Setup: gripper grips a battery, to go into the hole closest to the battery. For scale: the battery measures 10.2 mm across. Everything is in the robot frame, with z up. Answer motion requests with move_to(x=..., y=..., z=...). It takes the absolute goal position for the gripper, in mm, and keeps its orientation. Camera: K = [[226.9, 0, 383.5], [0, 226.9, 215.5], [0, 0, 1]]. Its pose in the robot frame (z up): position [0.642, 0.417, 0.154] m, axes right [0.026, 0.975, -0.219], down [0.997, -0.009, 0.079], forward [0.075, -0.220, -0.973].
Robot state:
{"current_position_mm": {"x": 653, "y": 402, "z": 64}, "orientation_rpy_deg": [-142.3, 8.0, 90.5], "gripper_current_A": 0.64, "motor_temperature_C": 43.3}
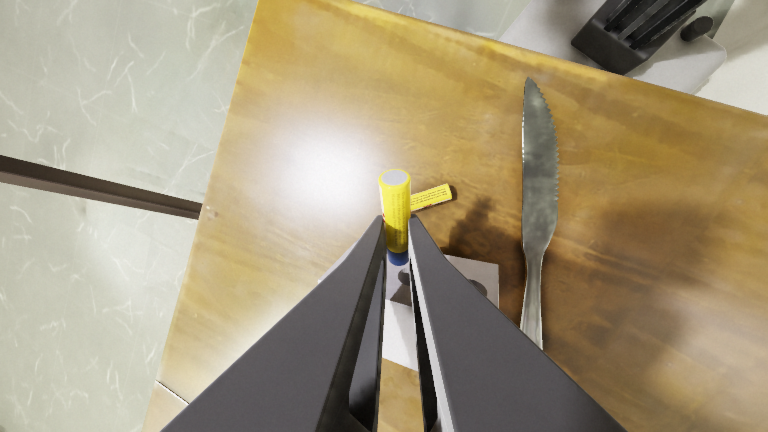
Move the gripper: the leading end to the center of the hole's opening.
move_to(x=663, y=407, z=59)
